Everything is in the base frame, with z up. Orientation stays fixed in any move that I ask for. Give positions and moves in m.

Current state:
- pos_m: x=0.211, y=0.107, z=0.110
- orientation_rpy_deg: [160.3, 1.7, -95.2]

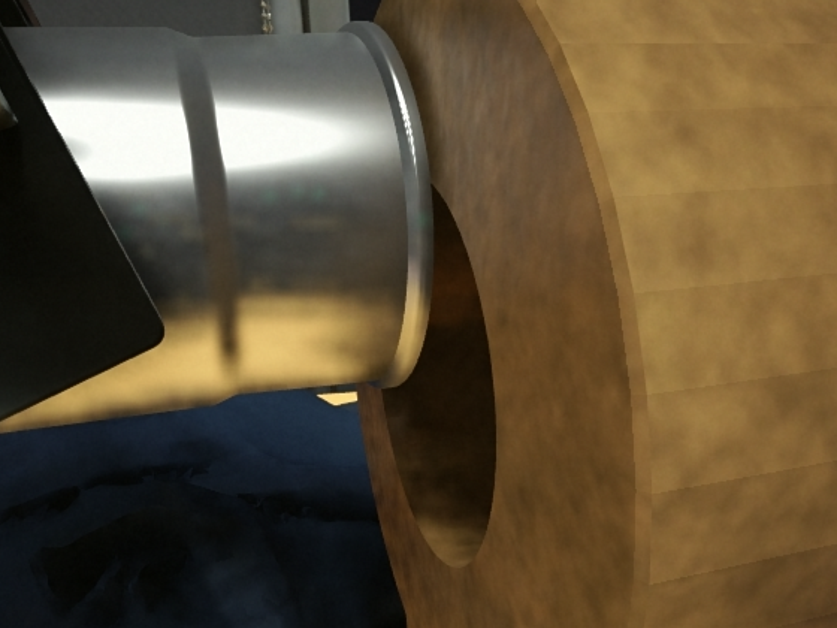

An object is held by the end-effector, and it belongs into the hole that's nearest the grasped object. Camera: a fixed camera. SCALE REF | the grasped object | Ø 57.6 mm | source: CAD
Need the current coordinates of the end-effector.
x=0.211, y=0.107, z=0.110
